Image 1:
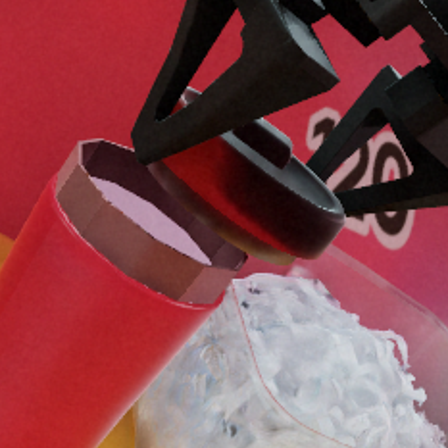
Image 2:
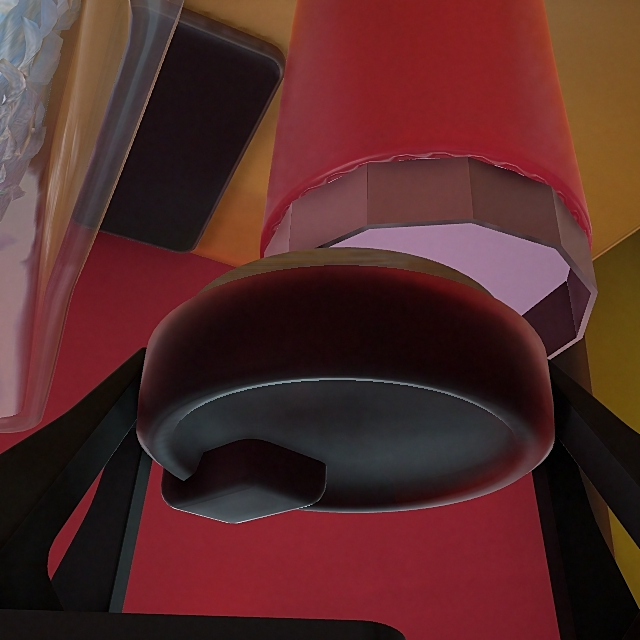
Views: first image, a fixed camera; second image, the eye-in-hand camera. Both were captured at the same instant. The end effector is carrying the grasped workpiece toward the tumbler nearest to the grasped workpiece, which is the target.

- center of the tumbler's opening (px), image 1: [164, 201]
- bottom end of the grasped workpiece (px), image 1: [220, 203]
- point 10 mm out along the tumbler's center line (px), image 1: [179, 180]
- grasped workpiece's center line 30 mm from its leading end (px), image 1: [267, 141]
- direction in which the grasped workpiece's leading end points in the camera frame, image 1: [-0.60, 0.74, 0.30]
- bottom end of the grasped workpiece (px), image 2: [344, 343]
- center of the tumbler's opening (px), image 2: [423, 321]
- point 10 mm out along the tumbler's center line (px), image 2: [425, 359]
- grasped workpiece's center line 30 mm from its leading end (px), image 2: [341, 473]
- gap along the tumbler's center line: 9.6 mm
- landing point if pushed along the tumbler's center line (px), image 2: [344, 306]
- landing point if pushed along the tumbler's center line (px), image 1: [205, 222]
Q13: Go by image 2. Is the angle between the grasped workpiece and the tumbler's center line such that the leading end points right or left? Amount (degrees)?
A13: right, 0.1°
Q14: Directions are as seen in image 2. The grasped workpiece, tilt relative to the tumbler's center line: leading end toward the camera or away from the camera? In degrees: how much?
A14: toward, 0.7°
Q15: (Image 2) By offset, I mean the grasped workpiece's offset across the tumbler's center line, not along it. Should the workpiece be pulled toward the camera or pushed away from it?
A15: pushed
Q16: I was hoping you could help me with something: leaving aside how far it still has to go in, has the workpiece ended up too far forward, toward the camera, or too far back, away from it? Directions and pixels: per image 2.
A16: forward
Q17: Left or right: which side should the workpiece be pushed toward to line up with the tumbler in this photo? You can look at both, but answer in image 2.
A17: right
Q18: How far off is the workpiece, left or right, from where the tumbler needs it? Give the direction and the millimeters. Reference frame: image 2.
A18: 18.3 mm left
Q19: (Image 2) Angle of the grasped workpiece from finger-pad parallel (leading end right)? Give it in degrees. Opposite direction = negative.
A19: 0.5
